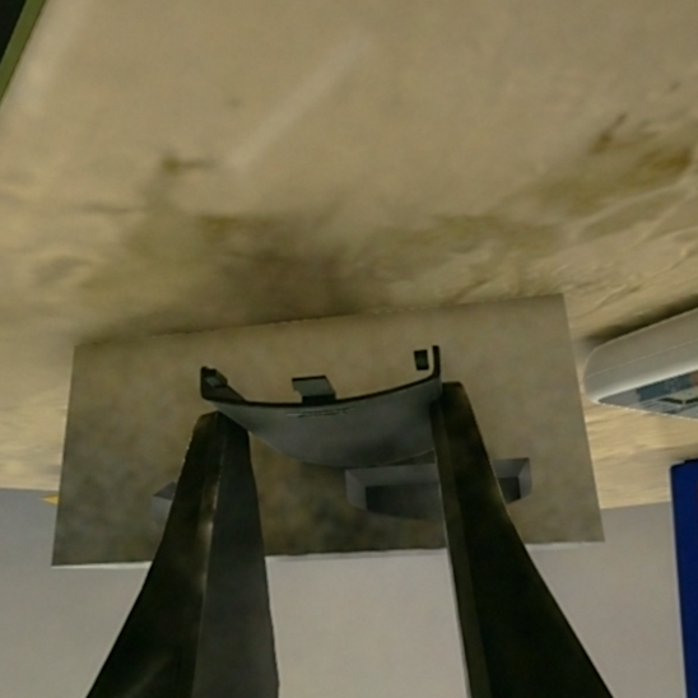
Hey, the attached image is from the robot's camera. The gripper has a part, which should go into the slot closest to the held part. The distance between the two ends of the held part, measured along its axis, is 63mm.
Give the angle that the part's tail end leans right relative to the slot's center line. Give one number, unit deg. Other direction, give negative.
1
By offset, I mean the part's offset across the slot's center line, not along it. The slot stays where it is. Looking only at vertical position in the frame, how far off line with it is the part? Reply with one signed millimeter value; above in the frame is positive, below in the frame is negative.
+10.0 mm
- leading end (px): (364, 449)
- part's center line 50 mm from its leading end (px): (324, 393)
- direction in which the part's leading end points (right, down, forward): [0.16, 0.32, 0.93]
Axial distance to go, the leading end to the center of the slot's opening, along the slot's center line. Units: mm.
Hard to tell when looking along the axis: about 0 to 6 mm. A look from the side would help.
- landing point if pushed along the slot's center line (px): (365, 450)
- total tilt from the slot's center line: 1°
